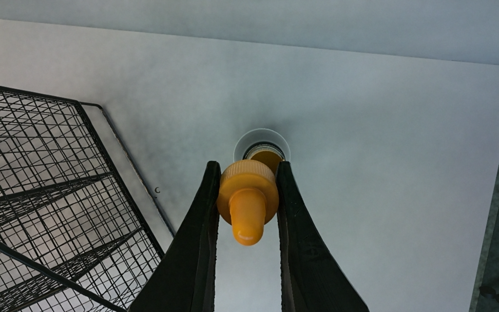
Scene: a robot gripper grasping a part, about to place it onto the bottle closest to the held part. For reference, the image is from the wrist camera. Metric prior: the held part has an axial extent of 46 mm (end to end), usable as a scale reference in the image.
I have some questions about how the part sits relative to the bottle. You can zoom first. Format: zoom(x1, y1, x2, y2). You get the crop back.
zoom(180, 120, 310, 250)
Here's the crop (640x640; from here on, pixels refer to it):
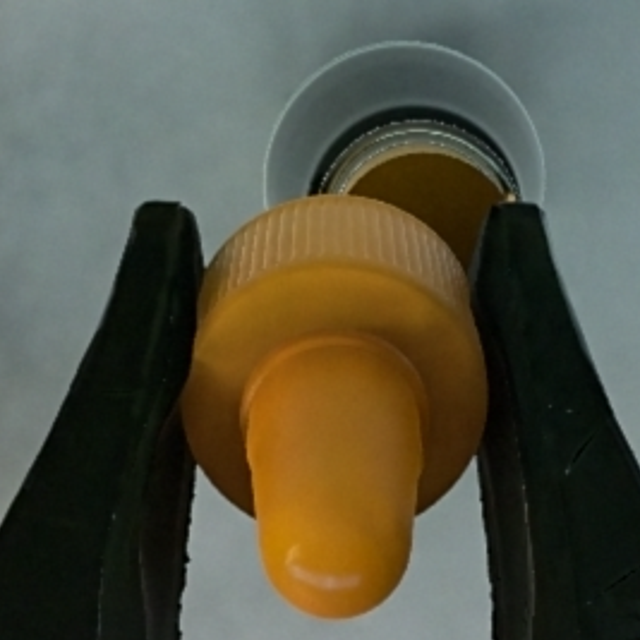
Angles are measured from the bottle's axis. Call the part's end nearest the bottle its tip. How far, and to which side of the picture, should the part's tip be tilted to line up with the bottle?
2° to the right
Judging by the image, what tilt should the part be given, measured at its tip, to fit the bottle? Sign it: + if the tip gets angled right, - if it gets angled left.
2°
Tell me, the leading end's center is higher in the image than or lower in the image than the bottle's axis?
Lower
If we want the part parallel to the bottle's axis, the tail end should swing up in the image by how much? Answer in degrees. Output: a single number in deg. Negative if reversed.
10
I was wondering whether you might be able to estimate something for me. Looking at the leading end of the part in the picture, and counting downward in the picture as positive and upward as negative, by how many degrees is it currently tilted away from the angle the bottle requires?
-10°
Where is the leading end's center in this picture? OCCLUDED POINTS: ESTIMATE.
(334, 327)
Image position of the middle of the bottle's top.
(423, 244)
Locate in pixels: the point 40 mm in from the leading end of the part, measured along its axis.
(339, 535)
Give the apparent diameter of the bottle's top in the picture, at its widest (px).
186 px
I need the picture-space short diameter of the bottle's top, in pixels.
180 px
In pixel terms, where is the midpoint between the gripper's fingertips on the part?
(335, 244)
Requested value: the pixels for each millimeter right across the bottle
7.3
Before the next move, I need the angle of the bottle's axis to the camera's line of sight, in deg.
11 deg
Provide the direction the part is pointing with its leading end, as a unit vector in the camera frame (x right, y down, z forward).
[-0.02, -0.28, 0.96]
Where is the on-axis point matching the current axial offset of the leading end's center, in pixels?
(438, 288)
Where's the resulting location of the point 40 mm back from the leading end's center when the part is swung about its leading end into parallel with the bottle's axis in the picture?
(323, 454)
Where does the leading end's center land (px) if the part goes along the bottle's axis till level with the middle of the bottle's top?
(338, 276)
